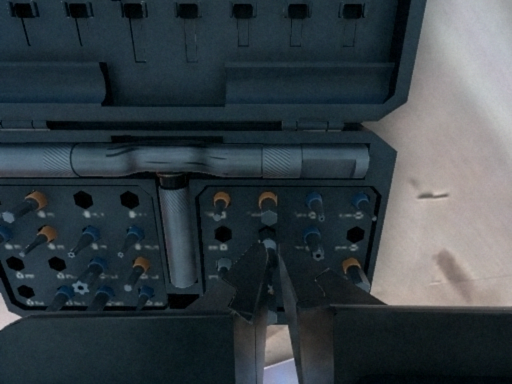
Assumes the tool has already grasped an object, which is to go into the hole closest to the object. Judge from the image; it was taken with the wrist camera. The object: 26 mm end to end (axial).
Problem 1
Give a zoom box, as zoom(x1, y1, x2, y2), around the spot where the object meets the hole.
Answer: zoom(210, 200, 310, 300)
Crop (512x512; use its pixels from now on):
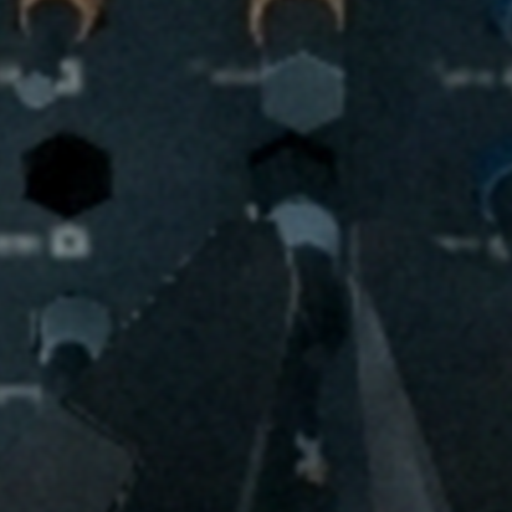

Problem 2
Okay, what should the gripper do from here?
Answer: Swing the object's back end 3° left and 7° farther from the camera, pivoting on its leading end. Shift the object 0.5 mm closer to the camera. Then push it straight in.

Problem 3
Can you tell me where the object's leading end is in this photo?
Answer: (288, 186)

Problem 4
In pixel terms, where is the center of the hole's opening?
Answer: (292, 176)

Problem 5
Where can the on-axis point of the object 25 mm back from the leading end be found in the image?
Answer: (315, 352)

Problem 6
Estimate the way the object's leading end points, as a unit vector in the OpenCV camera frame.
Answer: [-0.03, -0.27, 0.96]

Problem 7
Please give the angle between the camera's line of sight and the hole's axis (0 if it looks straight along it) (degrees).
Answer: 31°

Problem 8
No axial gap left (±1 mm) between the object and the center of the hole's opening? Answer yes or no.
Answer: yes

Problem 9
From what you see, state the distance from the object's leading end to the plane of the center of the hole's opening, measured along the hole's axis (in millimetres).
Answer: 0.6 mm

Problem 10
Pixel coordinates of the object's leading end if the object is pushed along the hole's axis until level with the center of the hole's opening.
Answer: (288, 182)
